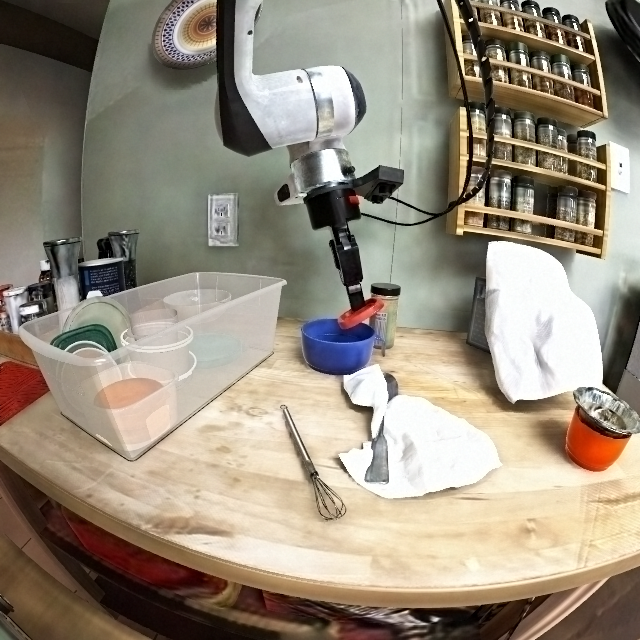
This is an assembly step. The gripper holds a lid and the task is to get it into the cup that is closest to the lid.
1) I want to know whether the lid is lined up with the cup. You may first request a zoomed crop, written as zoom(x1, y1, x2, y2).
zoom(290, 220, 470, 400)
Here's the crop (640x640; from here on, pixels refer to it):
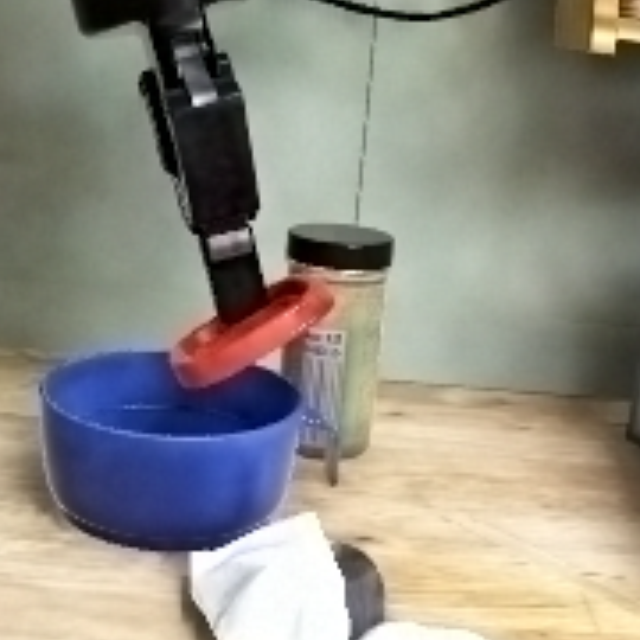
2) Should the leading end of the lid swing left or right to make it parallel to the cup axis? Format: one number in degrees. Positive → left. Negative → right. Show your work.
Leading end at (251, 340)
10 mm back along its center line: (239, 318)
If it were straight, that would be at (253, 315)
The difference has a component of 13.9 px left
At about 2.55 px/mm, that's 13.9 / 2.55 = 5.5 mm
Its tail end leans asin(5.5 / 10) = 33° that way, so its leading end points right
=> 33
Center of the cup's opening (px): (171, 389)
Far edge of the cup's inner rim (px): (177, 351)
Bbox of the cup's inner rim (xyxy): [45, 350, 298, 435]
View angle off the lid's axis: 78°
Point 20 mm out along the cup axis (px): (174, 341)
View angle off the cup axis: 71°
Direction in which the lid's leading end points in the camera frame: [0.51, 0.84, 0.16]
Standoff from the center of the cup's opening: 24.4 mm
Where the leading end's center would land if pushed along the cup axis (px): (247, 398)
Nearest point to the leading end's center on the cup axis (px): (174, 331)
